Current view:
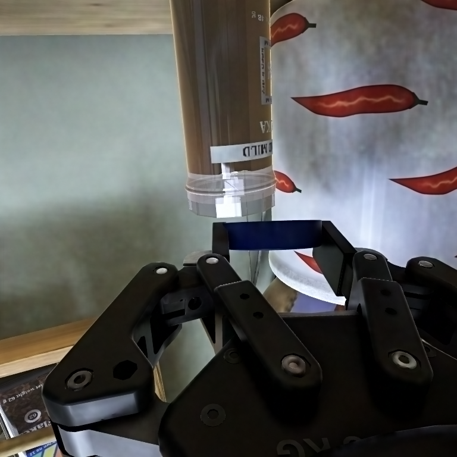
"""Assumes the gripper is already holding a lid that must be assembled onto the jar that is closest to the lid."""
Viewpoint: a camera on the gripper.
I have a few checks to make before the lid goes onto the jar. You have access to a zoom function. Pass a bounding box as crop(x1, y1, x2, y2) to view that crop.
crop(150, 90, 420, 360)
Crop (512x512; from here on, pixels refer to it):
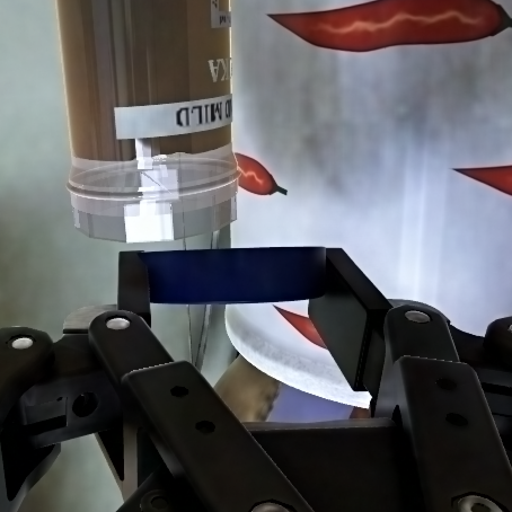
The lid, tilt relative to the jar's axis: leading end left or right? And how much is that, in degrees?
Right, 2°
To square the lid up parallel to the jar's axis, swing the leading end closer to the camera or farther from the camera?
Closer
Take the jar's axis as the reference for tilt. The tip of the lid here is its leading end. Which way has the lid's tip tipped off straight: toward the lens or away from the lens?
Away from the lens, by 19°.
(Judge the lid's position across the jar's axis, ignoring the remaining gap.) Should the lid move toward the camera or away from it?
away
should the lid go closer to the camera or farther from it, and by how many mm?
farther from the camera, 5 mm
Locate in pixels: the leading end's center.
(228, 249)
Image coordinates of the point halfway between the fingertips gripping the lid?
(225, 277)
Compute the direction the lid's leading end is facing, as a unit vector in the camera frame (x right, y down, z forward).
[-0.03, -1.00, 0.00]
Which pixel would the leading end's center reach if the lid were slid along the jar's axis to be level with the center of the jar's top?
(227, 218)
